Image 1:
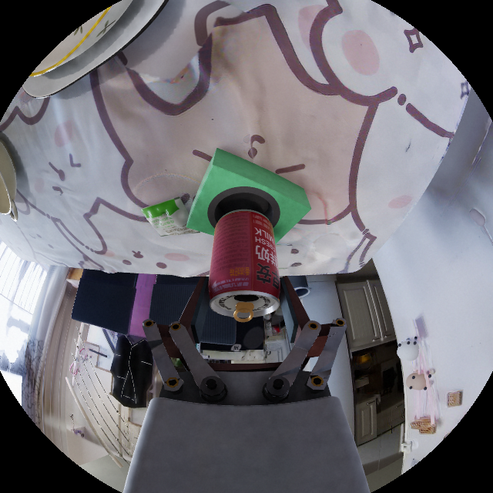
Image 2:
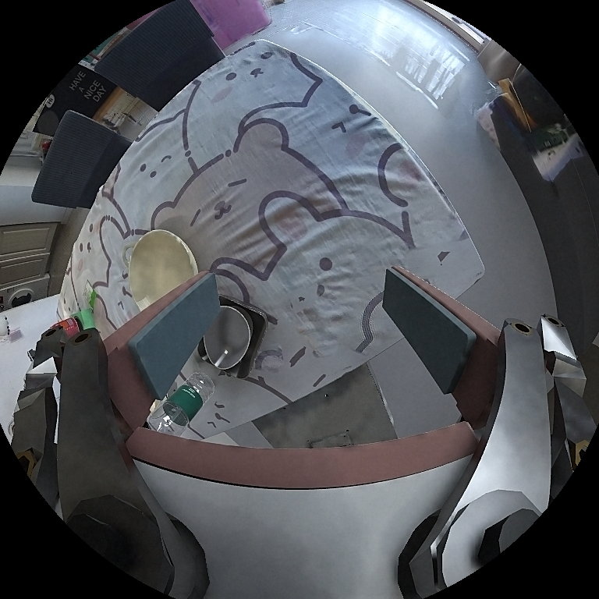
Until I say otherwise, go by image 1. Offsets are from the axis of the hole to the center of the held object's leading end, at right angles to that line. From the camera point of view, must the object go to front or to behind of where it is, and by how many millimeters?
To front, 10.1 mm

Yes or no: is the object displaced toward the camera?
No

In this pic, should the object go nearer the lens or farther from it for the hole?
Nearer

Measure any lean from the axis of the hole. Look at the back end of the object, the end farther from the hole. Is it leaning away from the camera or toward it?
Toward it

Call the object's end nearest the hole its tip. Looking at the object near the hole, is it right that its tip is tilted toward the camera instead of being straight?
No
